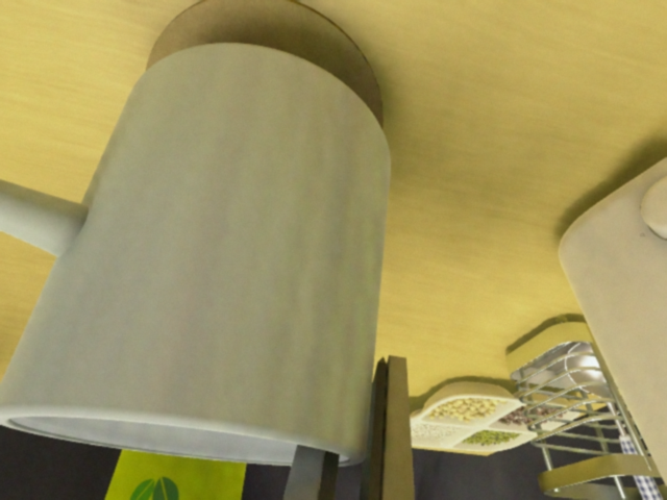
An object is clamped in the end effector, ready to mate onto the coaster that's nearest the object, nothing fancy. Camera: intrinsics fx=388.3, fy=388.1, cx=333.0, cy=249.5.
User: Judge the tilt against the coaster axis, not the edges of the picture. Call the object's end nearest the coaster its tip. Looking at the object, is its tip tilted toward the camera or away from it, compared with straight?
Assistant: toward
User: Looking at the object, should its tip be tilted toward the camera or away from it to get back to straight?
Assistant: away
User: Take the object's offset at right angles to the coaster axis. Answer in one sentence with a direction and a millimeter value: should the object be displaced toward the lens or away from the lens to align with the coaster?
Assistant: It should be displaced 10.5 mm away from the lens.
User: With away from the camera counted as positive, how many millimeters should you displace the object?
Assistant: 10.5 mm
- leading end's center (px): (262, 165)
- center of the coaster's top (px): (266, 127)
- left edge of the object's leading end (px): (128, 126)
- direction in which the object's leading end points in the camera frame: [0.08, -0.84, 0.54]
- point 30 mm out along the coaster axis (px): (255, 170)
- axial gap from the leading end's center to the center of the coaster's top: 38.7 mm
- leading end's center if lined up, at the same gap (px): (251, 185)
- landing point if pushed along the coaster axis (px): (276, 108)
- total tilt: 8 degrees
